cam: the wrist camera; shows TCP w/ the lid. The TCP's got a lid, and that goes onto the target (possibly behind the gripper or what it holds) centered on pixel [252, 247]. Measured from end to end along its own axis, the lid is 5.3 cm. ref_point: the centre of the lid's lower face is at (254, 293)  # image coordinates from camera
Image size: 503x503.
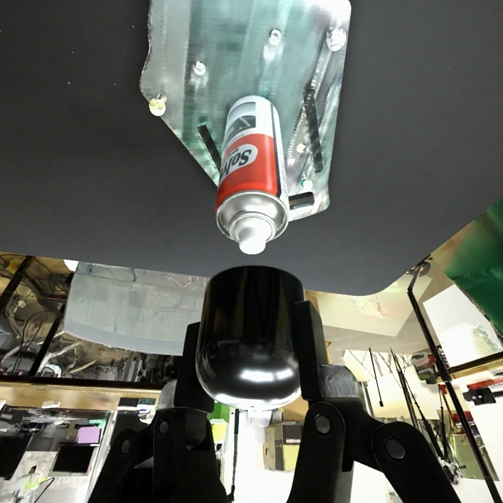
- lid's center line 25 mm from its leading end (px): (253, 339)
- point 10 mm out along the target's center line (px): (251, 259)
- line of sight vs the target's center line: 51°
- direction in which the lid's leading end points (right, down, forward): [0.03, -0.77, 0.63]
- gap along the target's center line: 35.7 mm
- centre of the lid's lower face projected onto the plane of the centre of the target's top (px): (255, 242)
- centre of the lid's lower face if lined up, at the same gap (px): (251, 297)

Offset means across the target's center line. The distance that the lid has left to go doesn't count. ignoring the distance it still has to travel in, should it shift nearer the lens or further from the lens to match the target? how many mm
further from the lens, 4.5 mm

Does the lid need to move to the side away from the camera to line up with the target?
Yes

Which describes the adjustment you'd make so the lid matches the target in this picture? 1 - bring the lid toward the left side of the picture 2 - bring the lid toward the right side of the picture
1

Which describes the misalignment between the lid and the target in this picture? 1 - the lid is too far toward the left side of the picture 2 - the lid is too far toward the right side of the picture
2
